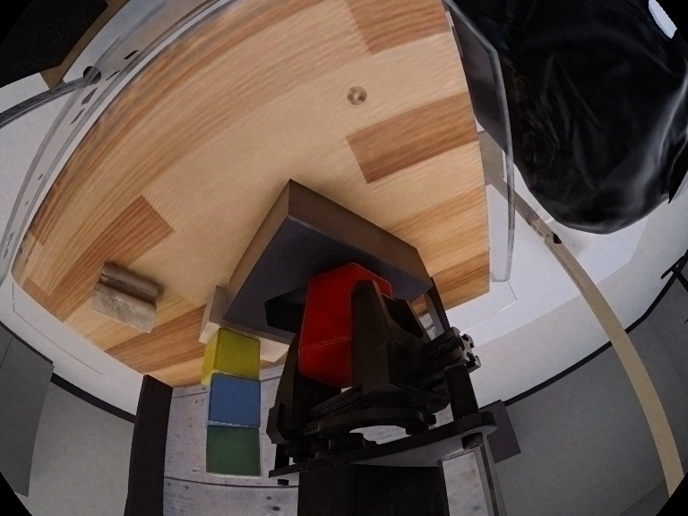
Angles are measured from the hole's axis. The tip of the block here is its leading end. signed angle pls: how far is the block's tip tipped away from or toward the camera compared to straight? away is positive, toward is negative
+5.5°
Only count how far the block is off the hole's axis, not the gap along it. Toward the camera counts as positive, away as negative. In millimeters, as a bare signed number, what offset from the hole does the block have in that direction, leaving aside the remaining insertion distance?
20
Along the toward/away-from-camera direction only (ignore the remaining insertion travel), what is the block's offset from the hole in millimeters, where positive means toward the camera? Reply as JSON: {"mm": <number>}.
{"mm": 20}
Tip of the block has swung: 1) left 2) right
2
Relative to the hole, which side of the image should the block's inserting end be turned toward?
Left
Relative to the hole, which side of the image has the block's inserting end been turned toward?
Right
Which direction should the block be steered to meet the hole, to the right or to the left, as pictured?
It should be steered to the left.
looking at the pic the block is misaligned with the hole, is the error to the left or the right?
to the right
